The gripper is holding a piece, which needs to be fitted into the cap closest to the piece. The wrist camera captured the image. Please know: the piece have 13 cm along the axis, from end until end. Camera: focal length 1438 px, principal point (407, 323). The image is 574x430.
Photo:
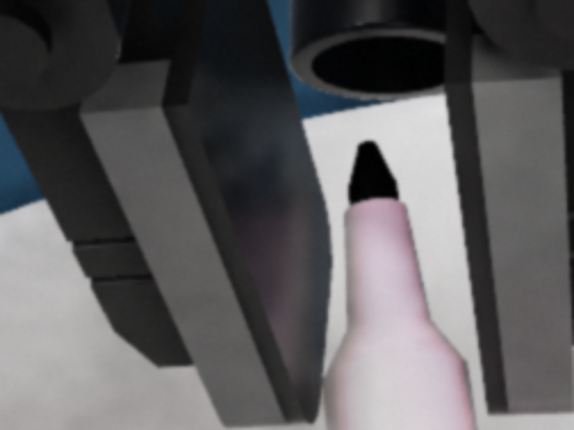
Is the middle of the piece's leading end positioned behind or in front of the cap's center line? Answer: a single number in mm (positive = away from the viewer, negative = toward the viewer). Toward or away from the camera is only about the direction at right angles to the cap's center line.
6

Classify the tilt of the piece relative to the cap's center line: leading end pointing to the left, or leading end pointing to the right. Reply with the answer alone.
left

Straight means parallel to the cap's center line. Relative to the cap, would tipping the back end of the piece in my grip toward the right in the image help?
No

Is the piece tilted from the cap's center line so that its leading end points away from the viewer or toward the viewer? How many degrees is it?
7 degrees away
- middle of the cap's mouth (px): (389, 66)
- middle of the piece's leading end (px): (367, 144)
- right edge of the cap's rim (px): (466, 65)
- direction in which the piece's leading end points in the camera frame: [-0.12, -0.94, 0.31]

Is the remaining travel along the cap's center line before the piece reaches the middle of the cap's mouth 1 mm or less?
no
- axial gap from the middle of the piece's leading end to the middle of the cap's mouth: 4 mm
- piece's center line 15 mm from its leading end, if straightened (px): (370, 321)
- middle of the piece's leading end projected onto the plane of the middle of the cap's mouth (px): (366, 93)
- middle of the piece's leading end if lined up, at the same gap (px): (389, 120)
